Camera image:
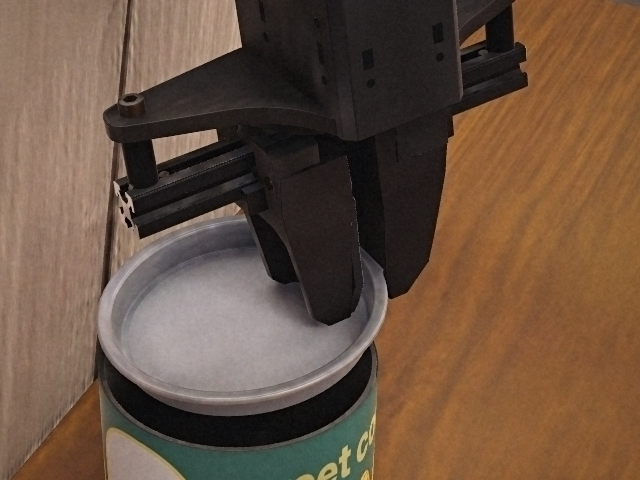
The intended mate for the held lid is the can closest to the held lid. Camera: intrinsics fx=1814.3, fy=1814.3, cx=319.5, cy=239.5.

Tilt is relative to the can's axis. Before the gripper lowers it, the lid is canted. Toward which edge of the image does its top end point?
Left
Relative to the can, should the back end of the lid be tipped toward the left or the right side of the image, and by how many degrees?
Toward the right side, 6 degrees
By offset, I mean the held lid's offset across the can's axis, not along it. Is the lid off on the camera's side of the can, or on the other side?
the other side
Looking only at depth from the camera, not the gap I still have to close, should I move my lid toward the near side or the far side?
Toward the near side.
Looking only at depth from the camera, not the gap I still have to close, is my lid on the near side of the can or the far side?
It's on the far side.
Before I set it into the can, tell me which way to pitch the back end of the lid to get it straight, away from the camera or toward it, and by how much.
Away from the camera by 2°
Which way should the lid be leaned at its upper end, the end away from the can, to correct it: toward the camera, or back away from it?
Back away from it
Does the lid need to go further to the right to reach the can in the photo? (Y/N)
N
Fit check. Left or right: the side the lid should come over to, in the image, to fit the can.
Left
